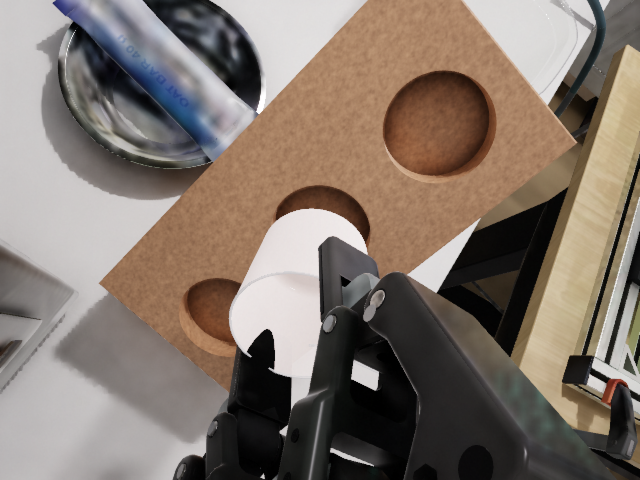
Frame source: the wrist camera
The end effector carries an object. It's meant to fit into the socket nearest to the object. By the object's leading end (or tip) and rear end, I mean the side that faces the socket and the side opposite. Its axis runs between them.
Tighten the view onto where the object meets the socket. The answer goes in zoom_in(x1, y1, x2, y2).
zoom_in(220, 160, 430, 370)
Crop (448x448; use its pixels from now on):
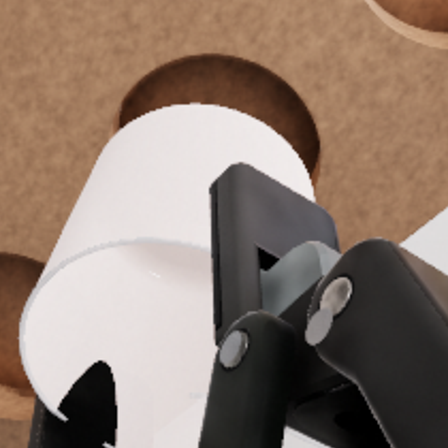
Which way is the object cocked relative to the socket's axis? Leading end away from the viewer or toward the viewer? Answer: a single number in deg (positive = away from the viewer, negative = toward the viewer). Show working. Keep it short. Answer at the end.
Leading end at (203, 196)
30 mm back along its center line: (182, 290)
If it were straight, that would be at (186, 266)
The difference has a component of 25.6 px away from the viewer
At about 5.09 px/mm, that's 25.6 / 5.09 = 5.0 mm
Its rear end leans asin(5.0 / 30) = 10° that way, so its leading end points toward the viewer
Final answer: -10
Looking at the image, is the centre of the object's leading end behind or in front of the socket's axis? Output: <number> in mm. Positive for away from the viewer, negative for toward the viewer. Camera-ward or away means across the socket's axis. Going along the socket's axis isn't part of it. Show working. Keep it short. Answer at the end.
Leading end at (203, 196), socket at (213, 157)
Gap along the axis ≈ 22.0 mm
Pushed straight in, it lands at (213, 155)
Its miss has a component of 1.6 px toward the viewer
Scale that way ≈ 4.25 px/mm
Offset = 1.6 / 4.25 = 0.4 mm
Final answer: -0.4
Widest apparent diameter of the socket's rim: 213 px
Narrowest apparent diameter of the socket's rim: 197 px
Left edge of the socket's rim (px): (109, 131)
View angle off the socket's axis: 22°
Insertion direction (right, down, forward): [0.09, -0.38, 0.92]
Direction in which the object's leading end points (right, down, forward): [0.12, -0.53, 0.84]
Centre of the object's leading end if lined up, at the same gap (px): (203, 198)
